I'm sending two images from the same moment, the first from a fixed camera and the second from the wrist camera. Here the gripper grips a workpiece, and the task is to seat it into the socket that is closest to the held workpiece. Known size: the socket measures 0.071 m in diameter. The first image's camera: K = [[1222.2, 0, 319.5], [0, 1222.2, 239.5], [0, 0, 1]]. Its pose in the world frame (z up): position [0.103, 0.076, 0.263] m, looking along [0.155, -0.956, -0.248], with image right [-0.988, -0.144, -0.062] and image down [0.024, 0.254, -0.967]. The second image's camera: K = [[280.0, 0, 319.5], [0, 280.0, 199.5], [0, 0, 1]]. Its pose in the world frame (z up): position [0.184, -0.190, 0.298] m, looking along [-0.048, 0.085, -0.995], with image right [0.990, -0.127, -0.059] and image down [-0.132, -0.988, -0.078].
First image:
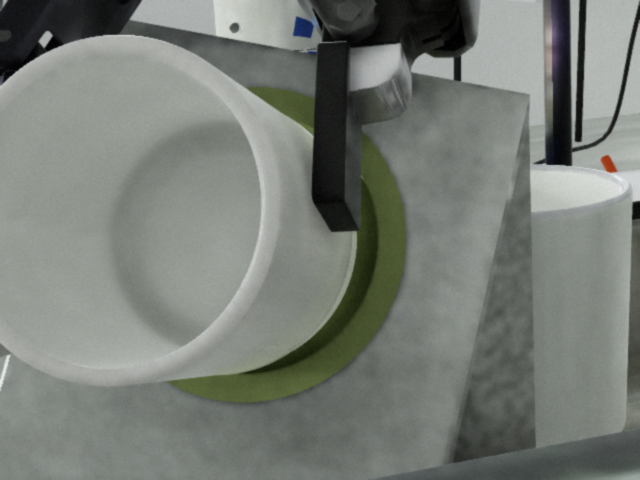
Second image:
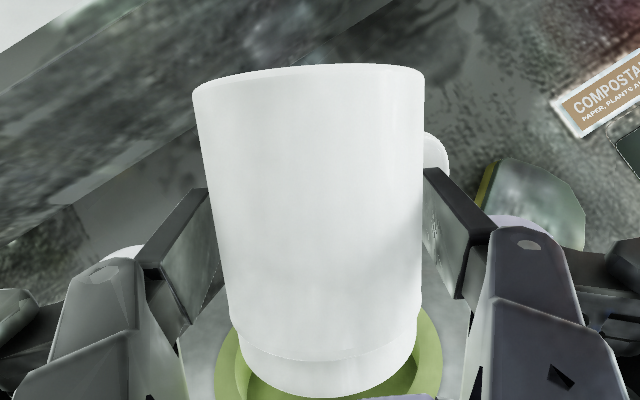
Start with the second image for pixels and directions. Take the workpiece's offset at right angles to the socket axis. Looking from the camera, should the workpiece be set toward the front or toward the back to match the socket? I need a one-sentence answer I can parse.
It should be set toward the front.
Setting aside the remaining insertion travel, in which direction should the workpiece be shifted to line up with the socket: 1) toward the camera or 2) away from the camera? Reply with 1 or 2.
1
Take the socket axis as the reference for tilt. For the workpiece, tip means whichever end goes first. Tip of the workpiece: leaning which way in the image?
Left
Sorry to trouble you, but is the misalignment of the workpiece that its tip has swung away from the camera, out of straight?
No
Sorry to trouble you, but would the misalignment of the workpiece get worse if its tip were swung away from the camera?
No
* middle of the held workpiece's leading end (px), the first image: (234, 240)
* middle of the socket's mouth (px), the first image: (246, 241)
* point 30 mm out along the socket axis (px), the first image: (219, 219)
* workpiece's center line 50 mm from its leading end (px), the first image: (169, 224)
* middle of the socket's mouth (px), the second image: (325, 337)
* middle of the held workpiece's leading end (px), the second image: (327, 322)
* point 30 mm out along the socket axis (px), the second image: (314, 274)
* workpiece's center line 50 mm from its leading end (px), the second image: (317, 199)
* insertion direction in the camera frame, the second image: [0.14, 0.93, 0.34]
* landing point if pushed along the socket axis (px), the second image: (329, 335)
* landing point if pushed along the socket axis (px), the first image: (240, 244)
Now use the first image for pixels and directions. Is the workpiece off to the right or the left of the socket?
It's off to the left.
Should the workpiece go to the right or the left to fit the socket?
It should go to the right.
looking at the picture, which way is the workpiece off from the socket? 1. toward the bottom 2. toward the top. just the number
1
